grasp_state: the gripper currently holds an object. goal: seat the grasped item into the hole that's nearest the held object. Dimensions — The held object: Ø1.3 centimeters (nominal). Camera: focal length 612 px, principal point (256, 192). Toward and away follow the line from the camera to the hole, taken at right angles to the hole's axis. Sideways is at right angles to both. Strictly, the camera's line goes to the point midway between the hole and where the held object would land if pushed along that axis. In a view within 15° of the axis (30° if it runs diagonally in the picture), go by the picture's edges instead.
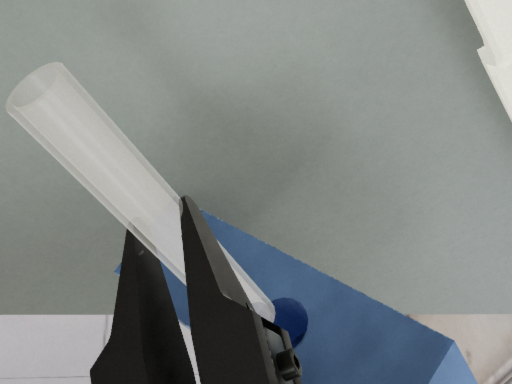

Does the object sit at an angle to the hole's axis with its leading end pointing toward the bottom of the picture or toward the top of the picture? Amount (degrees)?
down, 2.1°

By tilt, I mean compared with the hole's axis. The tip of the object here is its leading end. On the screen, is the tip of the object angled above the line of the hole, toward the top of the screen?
No

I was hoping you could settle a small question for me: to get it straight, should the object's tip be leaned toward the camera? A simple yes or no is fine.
No

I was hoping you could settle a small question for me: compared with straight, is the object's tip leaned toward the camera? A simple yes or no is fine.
Yes
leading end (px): (254, 318)
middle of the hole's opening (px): (279, 325)
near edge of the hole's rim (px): (299, 344)
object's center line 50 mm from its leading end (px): (152, 211)
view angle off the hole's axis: 34.7°
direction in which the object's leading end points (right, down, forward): [0.44, 0.61, 0.66]
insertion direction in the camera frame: [0.44, 0.56, 0.70]
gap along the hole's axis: 11.6 mm
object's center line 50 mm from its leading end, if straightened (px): (152, 222)
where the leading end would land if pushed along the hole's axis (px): (271, 334)
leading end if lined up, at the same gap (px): (262, 308)
